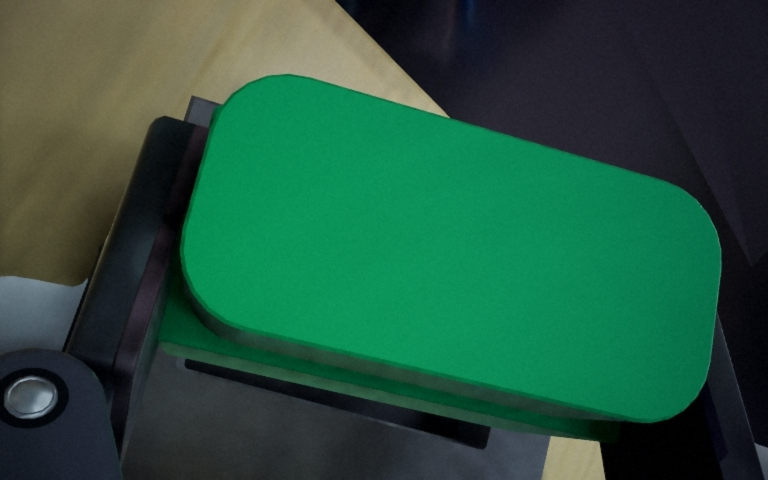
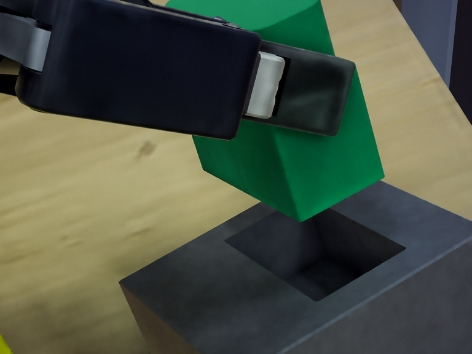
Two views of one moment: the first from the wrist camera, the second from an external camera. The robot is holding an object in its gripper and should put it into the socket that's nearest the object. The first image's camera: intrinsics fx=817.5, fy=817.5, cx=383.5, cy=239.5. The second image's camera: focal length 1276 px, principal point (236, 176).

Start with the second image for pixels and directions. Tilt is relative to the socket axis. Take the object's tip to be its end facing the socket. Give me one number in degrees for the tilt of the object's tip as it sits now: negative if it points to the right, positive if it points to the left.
+3°

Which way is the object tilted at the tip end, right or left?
Left

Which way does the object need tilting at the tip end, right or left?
Right

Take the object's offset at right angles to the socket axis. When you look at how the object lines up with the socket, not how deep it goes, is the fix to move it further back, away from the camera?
No

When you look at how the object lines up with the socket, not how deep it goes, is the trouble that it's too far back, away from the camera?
Yes

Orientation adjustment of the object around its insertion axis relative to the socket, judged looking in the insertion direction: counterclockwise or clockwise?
clockwise

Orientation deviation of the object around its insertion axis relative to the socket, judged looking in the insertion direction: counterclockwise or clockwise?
counterclockwise

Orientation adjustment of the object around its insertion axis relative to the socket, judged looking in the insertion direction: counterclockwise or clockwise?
clockwise

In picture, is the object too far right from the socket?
Yes

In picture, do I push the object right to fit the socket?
No
